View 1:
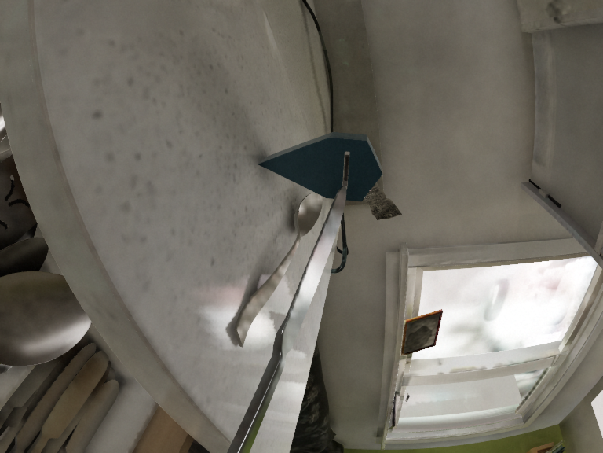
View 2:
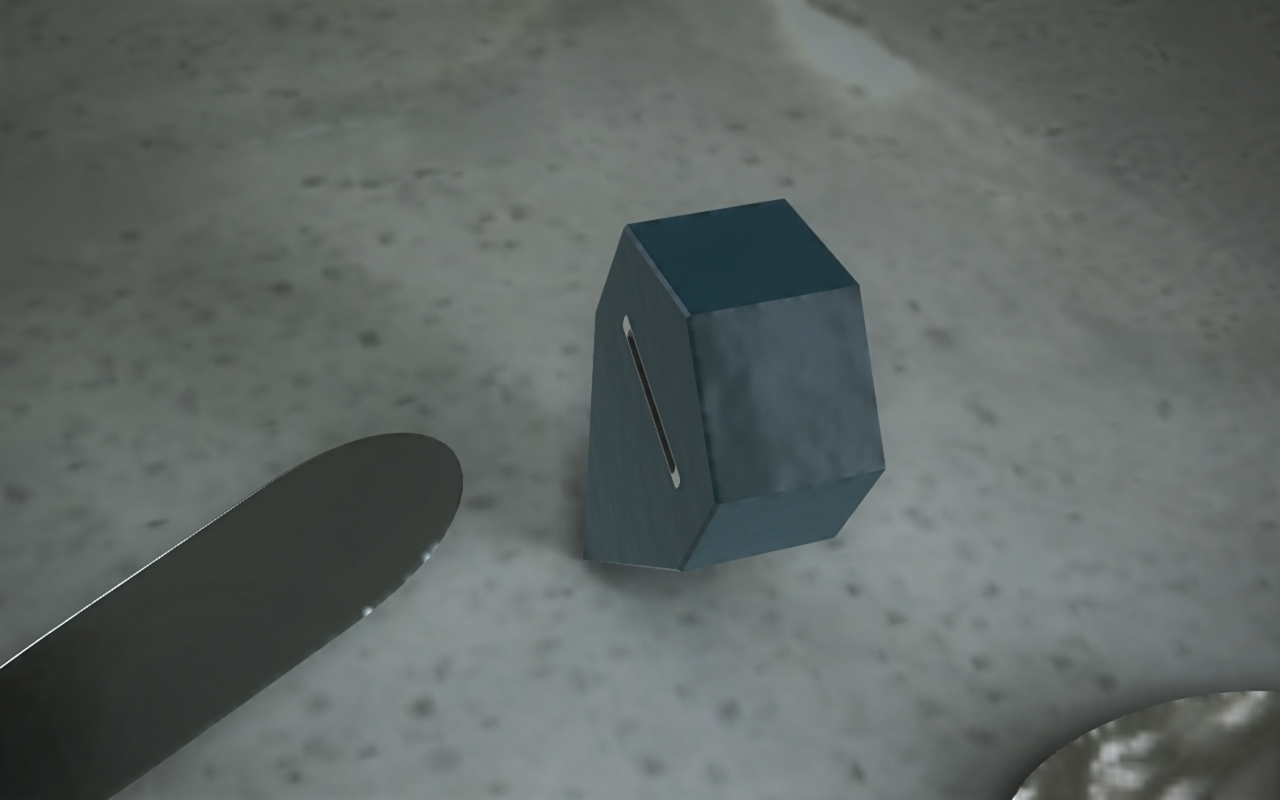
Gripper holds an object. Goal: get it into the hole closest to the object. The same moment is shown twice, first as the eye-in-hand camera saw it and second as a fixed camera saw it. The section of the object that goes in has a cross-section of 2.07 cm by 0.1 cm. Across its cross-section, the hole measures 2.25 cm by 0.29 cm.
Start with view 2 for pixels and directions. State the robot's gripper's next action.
Tilt the object's back end 23.3° toward the top of the picture, pivoting on its leading end. Turn it 3.4° clockwise, as seen from its back end. Move the object 2 mm toward the top of the picture and 3 mm to the far side. Then push it straight in.
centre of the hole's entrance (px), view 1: [345, 170]
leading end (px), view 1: [345, 190]
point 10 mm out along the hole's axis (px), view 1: [345, 175]
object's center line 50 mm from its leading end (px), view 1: [319, 258]
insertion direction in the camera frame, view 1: [0.20, -0.46, 0.86]
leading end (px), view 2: [453, 452]
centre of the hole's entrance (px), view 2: [650, 400]
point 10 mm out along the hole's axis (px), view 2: [583, 413]
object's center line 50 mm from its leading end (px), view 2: [134, 672]
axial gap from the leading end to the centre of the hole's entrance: 30 mm
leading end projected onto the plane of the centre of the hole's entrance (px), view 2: [659, 412]
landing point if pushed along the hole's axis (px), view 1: [348, 174]
